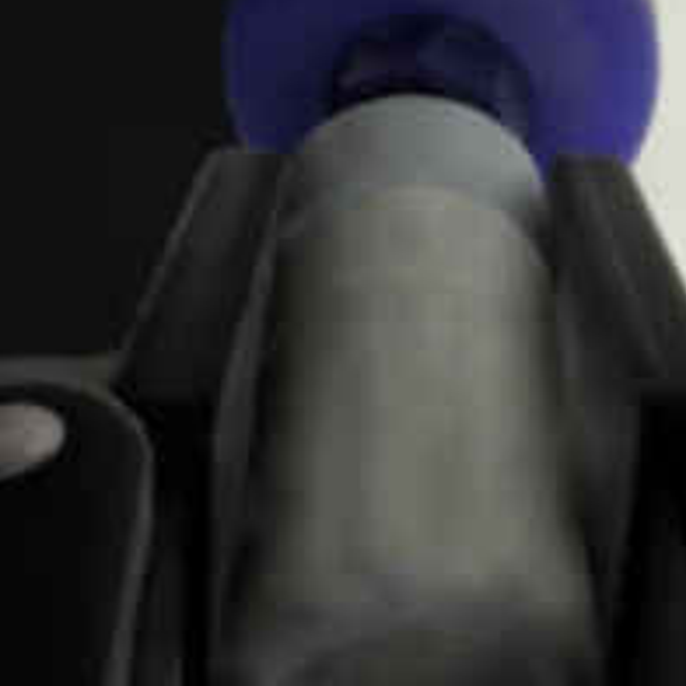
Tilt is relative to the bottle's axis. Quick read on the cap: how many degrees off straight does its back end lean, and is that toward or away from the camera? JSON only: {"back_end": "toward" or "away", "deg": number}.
{"back_end": "toward", "deg": 3}
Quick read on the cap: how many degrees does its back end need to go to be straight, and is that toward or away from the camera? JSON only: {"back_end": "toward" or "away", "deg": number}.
{"back_end": "away", "deg": 3}
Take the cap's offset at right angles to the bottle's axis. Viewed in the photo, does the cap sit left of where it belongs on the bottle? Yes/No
No
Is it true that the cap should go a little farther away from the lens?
No
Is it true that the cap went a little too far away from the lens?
Yes
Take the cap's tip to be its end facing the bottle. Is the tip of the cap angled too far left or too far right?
Too far left
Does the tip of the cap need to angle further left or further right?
Further right
